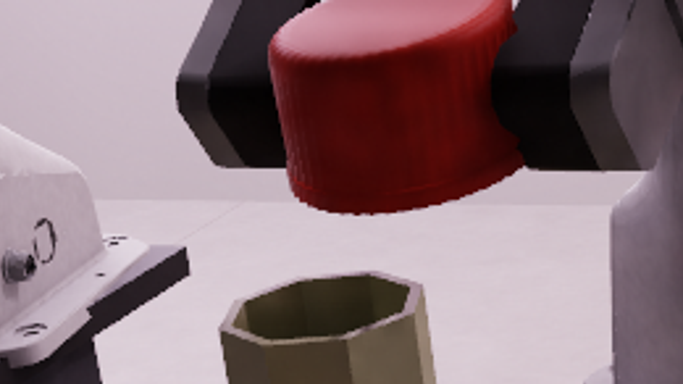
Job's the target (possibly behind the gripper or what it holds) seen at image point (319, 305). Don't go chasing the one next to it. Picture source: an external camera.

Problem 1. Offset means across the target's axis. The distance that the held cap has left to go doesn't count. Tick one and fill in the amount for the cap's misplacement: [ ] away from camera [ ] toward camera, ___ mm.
Away from camera, 10.1 mm
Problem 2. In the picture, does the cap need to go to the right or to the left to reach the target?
It needs to go to the left.
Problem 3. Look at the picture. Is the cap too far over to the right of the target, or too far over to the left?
right
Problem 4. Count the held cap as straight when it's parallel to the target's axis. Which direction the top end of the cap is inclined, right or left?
It is inclined to the left.
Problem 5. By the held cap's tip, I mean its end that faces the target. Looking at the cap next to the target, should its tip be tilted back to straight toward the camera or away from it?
Its tip should be tilted back toward the camera.
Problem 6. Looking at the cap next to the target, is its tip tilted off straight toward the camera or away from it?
Its tip is tilted off away from the camera.
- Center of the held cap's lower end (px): (414, 160)
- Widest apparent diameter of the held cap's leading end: 257 px
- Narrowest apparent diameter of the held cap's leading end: 94 px
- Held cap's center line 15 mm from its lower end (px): (391, 46)
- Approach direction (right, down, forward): [0.19, 0.92, 0.34]
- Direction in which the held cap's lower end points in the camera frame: [0.26, 0.87, 0.43]
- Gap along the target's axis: 13.4 mm
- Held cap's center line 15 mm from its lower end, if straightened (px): (398, 41)
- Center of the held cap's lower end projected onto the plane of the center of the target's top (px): (427, 263)
